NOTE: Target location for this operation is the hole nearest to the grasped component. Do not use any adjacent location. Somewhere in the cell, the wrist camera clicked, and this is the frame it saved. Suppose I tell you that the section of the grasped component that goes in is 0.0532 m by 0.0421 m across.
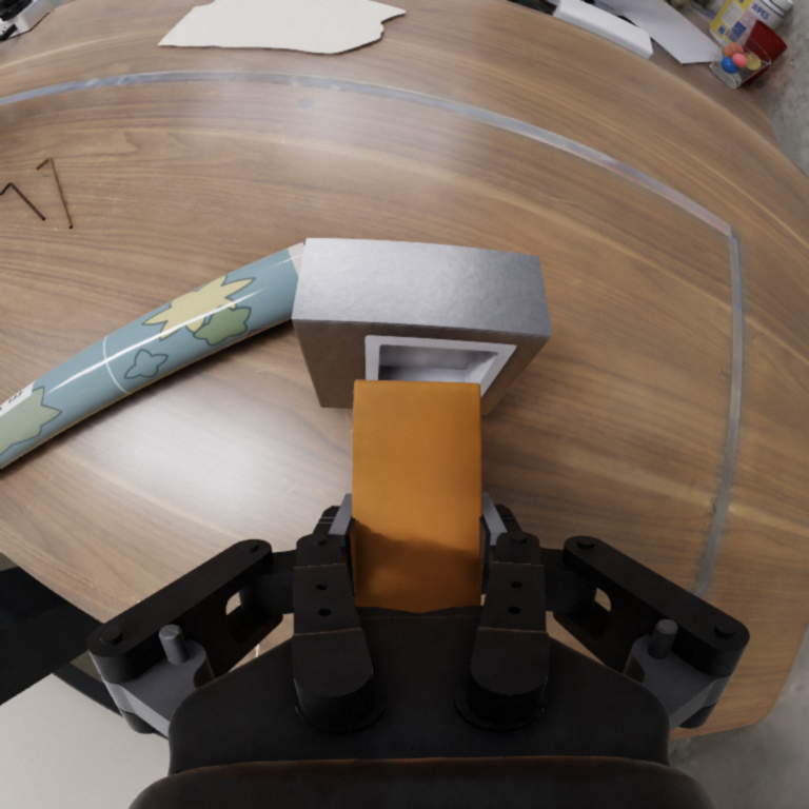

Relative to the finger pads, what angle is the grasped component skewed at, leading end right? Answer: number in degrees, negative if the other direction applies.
2
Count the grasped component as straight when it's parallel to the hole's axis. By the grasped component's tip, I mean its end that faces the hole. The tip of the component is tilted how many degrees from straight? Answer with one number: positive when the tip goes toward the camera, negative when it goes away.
+10°
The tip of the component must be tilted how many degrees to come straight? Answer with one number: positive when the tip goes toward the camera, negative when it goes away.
-10°
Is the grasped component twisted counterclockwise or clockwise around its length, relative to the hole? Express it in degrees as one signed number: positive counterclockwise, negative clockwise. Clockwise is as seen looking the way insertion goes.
6
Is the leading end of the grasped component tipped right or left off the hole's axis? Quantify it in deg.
1 degree right
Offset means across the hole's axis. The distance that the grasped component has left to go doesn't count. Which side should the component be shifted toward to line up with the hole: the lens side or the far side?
the far side
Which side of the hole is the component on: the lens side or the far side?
the lens side
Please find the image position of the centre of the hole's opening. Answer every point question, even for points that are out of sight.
(430, 377)
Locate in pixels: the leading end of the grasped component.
(417, 394)
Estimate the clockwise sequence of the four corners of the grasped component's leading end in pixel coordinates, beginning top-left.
(353, 378), (481, 381), (463, 407), (370, 404)
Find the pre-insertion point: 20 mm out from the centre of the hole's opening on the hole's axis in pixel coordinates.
(430, 420)
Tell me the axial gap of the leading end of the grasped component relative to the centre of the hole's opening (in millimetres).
16
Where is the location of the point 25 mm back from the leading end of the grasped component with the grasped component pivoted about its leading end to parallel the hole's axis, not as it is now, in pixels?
(416, 458)
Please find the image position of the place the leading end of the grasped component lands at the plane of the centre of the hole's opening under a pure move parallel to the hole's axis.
(417, 358)
